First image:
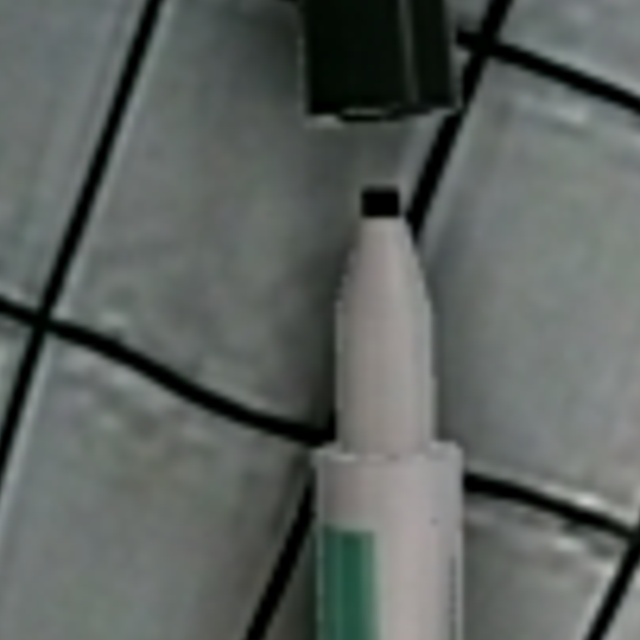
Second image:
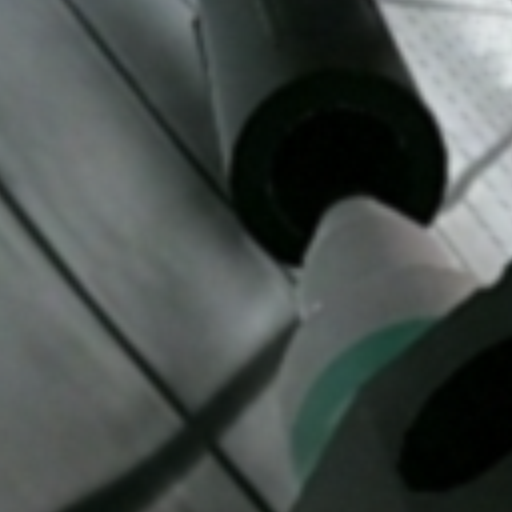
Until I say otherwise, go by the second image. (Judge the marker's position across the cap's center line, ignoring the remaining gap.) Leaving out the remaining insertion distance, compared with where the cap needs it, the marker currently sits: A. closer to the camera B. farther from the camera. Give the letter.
A
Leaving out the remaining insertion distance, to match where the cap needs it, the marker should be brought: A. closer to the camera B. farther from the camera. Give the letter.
B
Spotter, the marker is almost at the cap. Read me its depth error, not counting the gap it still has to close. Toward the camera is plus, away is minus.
+0.7 mm
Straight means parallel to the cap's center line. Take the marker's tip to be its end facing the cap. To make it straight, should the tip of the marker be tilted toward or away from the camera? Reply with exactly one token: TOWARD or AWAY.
TOWARD
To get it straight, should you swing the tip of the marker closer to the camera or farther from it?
closer
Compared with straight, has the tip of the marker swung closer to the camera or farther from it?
farther
